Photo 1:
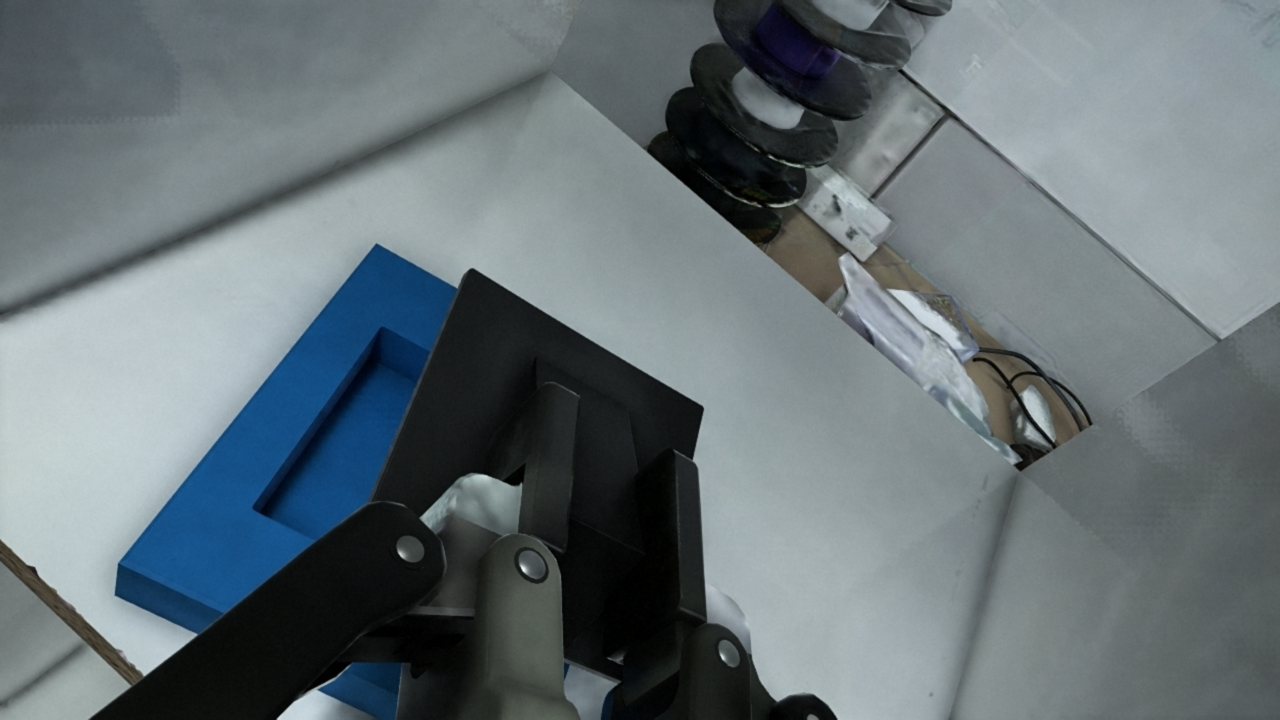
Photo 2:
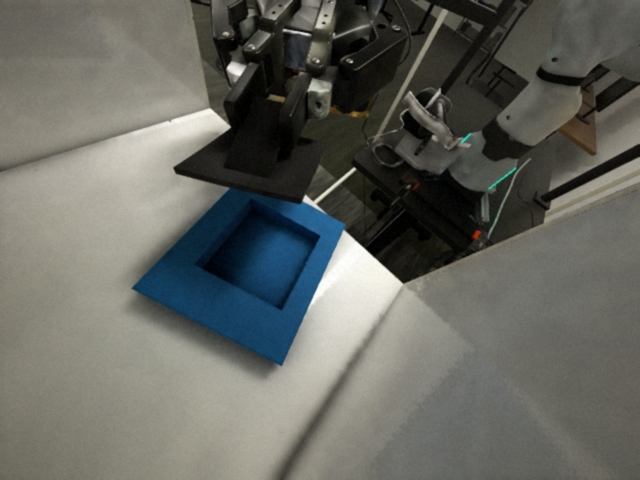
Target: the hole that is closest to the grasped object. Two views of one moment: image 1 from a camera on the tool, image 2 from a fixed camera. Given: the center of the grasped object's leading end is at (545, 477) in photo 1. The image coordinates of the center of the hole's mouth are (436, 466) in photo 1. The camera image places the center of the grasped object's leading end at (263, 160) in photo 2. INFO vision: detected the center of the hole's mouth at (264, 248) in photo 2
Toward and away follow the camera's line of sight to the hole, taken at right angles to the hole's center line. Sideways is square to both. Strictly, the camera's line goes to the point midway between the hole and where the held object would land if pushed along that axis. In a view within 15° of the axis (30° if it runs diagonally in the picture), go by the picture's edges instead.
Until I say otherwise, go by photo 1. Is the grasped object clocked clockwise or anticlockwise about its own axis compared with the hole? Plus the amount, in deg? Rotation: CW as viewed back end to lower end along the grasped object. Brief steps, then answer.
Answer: Across its lower end, its midline runs from (405, 406) to (666, 539)
Matched to the hole, that would run from (416, 386) to (660, 559)
So it's rolled about 9° anticlockwise
Answer: 9° anticlockwise

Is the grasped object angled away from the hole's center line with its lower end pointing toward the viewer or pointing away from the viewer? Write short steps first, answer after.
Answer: Lower end at (545, 477)
20 mm back along its center line: (597, 452)
If it were straight, that would be at (584, 428)
The difference has a component of 10.5 px toward the viewer
At about 3.95 px/mm, that's 10.5 / 3.95 = 2.7 mm
Its back end leans asin(2.7 / 20) = 8° that way, so its lower end points away from the viewer
Answer: away

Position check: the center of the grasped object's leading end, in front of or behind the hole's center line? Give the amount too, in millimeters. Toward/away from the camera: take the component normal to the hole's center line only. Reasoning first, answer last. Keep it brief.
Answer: Photo 1: lower end at (545, 477), hole at (436, 466)
Photo 2: lower end at (263, 160), hole at (264, 248)
Let g be the gap along the axis, d the offset away from photo 1's camera, and s the offset to the right in photo 1
s ≈ 22.8 mm
In photo 1 it looks 8.8 mm out along the axis: 0.56 g + 0.83 d - 0.07 s = 8.8
In photo 2 it looks 53.4 mm out along the axis: 0.41 g - 0.77 d + 0.48 s = 53.4
Solving: g = 56.1 mm, d = -25.3 mm
Answer: 25.3 mm in front
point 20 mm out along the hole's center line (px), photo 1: (459, 428)
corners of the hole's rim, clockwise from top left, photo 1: (381, 325), (581, 433), (500, 632), (250, 508)
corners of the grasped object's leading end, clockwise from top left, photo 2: (175, 175), (239, 128), (327, 148), (300, 206)
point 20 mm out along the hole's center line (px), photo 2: (266, 236)
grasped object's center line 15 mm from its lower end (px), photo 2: (261, 134)
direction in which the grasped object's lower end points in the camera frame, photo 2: [-0.13, 0.66, 0.74]
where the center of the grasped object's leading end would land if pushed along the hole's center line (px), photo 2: (261, 211)
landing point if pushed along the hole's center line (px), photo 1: (462, 584)

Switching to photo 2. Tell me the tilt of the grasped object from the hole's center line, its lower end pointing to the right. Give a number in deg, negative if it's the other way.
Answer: 7
